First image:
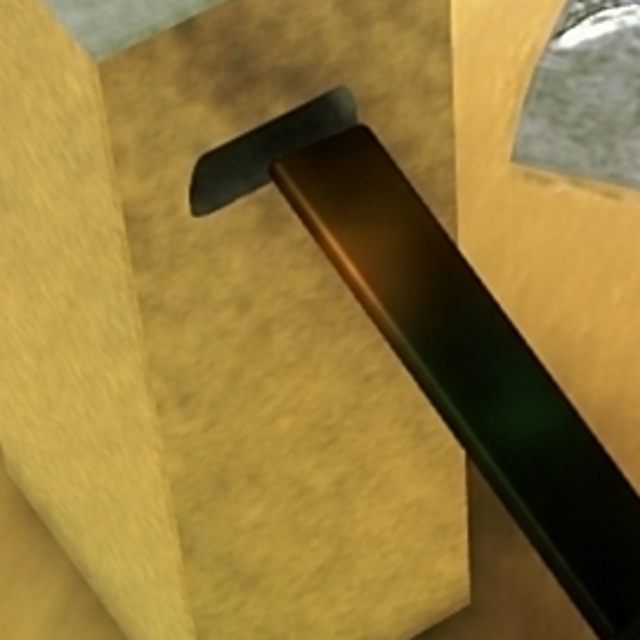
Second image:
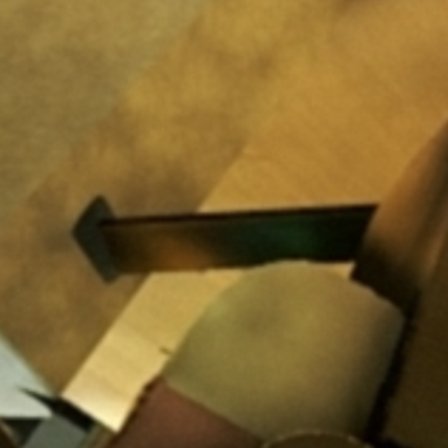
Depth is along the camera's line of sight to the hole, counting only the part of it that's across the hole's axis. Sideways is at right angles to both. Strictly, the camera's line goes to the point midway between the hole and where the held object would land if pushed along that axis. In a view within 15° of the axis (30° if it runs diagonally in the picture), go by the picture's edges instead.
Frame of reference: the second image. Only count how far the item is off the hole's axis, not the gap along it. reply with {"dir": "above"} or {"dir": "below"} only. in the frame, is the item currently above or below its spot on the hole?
{"dir": "below"}
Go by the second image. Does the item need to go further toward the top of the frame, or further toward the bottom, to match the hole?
Further toward the top
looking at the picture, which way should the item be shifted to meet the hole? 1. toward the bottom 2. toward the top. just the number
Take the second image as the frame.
2
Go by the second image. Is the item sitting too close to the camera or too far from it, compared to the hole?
Too close
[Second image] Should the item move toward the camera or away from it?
away
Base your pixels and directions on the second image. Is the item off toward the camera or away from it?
toward
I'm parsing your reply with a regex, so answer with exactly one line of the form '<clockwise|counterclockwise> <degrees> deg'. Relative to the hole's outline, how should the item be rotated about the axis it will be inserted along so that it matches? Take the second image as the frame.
counterclockwise 13.4 deg
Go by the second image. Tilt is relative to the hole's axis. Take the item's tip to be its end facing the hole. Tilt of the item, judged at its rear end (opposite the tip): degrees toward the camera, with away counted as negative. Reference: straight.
-5.6°
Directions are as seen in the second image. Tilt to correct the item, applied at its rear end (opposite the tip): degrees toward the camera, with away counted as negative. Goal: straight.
5.6°
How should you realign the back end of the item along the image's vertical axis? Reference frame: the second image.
Tilt it down
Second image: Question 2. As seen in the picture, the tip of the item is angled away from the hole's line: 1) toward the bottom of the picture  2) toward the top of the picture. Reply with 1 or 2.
1
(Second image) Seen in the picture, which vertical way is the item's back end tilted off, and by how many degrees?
Up, 17.1°
